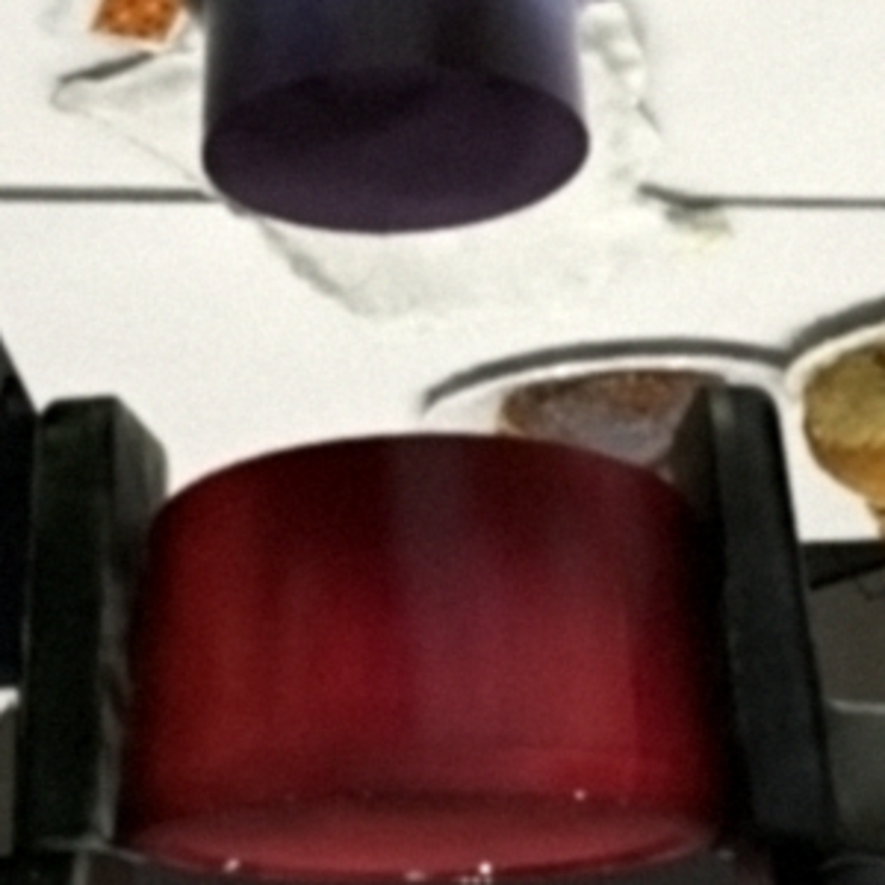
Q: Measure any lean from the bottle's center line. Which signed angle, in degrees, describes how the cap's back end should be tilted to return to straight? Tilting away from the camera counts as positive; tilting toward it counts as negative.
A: +10°
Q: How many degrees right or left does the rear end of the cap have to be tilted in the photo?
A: 3° right.
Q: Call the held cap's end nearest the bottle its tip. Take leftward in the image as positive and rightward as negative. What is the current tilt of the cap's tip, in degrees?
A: -3°
